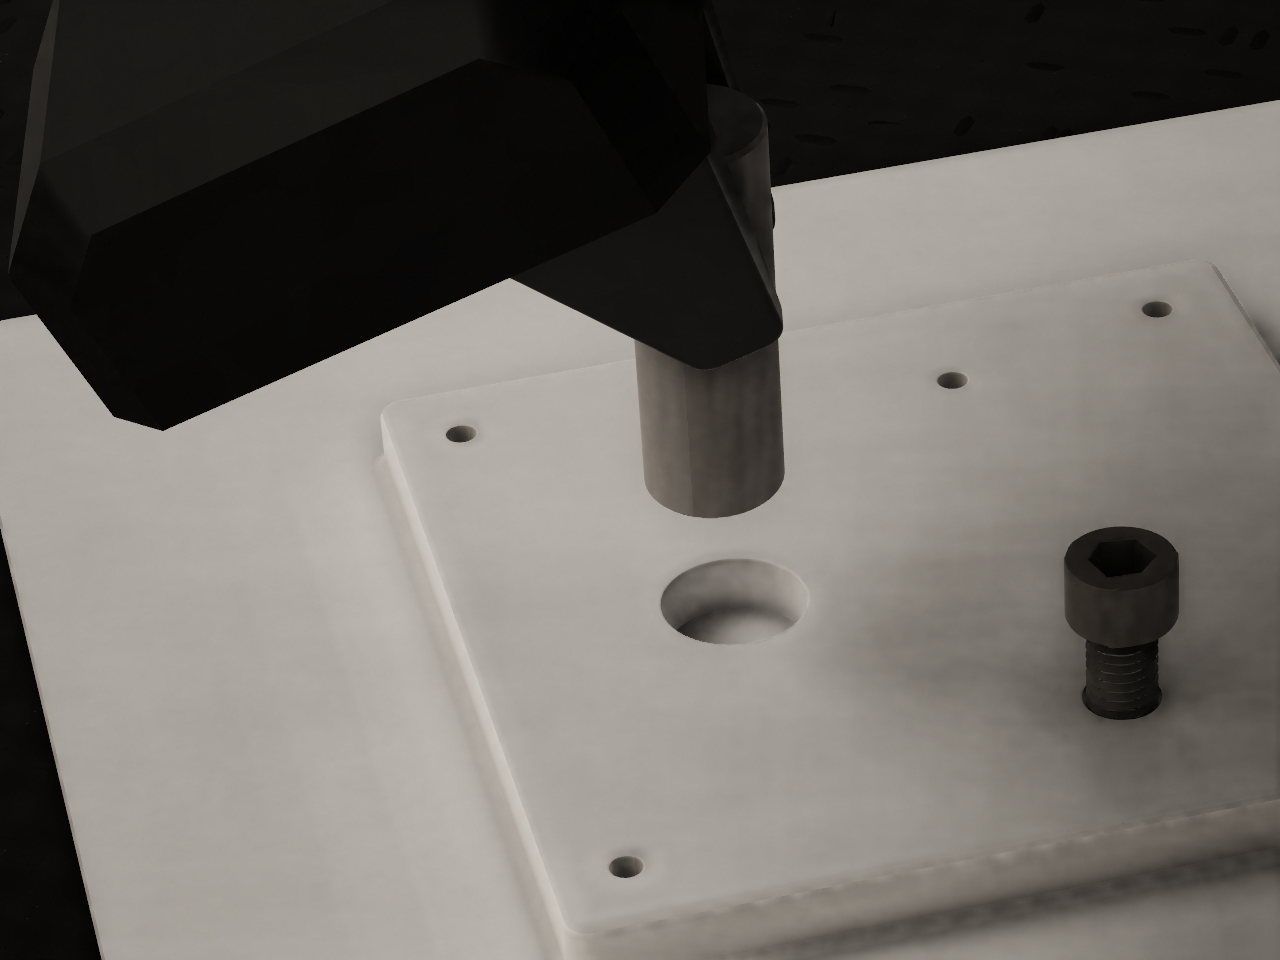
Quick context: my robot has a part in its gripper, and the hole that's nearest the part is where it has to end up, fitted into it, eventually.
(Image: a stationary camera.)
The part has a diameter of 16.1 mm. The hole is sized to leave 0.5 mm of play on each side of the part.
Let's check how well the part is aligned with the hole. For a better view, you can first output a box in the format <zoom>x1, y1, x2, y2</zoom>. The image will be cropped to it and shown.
<zoom>370, 320, 910, 860</zoom>
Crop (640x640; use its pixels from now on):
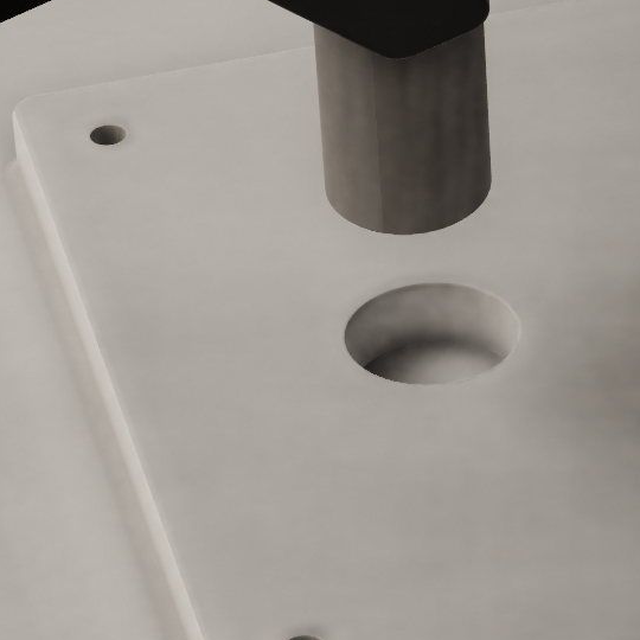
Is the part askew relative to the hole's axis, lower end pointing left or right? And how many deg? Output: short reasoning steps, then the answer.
Lower end at (408, 185)
10 mm back along its center line: (403, 104)
If it were straight, that would be at (403, 99)
The difference has a component of 0.1 px right
At about 10.46 px/mm, that's 0.1 / 10.46 = 0.0 mm
Its back end leans asin(0.0 / 10) = 0° that way
=> 0°
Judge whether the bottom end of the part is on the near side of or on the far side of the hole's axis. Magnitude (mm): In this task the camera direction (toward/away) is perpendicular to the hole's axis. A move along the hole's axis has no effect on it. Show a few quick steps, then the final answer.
Lower end at (408, 185), hole at (431, 331)
Gap along the axis ≈ 21.5 mm
Pushed straight in, it lands at (419, 366)
Its miss has a component of 33.9 px to the near side
Scale that way ≈ 5.88 px/mm
Offset = 33.9 / 5.88 = 5.8 mm
=> 5.8 mm to the near side
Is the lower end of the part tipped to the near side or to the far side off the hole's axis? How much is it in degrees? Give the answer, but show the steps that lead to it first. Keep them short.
If it were straight, the part would be seen about 56° from end-on
It's seen about 51° from end-on
Its back end leans 56 - 51 = 5° to the near side, so its lower end points to the far side
=> 5° to the far side
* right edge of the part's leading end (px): (491, 180)
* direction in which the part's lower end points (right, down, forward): [0.06, 0.78, 0.62]
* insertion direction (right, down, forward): [0.06, 0.83, 0.56]
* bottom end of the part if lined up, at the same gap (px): (421, 152)
